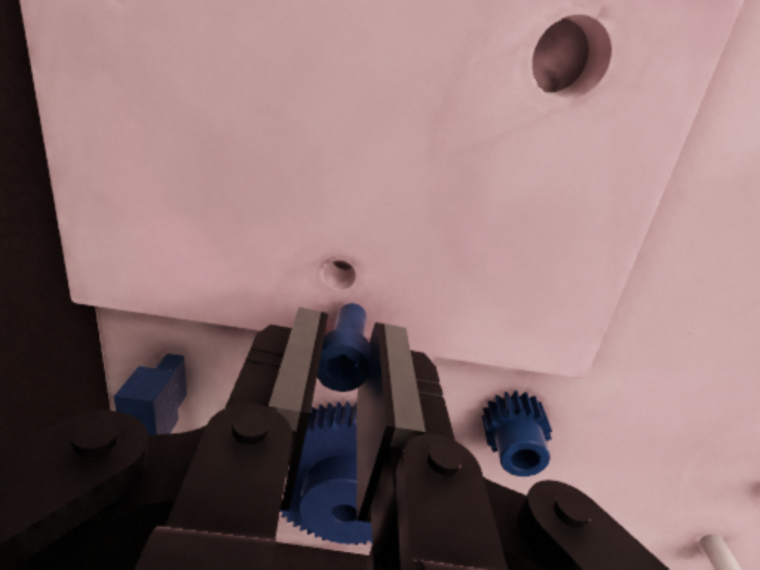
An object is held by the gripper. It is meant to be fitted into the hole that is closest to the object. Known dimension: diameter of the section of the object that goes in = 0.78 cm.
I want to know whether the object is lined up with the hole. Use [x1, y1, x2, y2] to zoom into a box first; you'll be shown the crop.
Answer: [280, 200, 480, 400]
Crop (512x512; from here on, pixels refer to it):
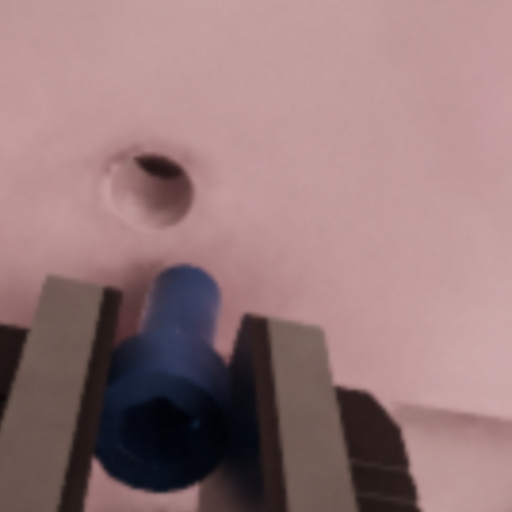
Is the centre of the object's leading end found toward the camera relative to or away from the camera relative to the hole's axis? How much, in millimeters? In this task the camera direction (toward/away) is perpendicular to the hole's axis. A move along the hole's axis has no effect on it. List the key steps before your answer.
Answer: Leading end at [185, 296], hole at [151, 193]
Gap along the axis ≈ 3.3 mm
Pushed straight in, it lands at [188, 280]
Its miss has a component of 76.0 px away from the camera
Scale that way ≈ 8.34 px/mm
Offset = 76.0 / 8.34 = 9.1 mm
=> away, 9.1 mm
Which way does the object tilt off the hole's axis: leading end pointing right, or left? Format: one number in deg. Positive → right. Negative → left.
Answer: 0
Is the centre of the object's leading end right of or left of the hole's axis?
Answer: right
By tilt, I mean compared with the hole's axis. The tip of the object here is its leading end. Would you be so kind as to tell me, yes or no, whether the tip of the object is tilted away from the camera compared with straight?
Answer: Yes
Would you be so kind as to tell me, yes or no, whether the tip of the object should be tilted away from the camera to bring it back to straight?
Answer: No
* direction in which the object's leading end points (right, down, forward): [0.04, -0.38, 0.92]
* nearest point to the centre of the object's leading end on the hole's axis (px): [147, 207]
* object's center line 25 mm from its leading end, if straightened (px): [154, 442]
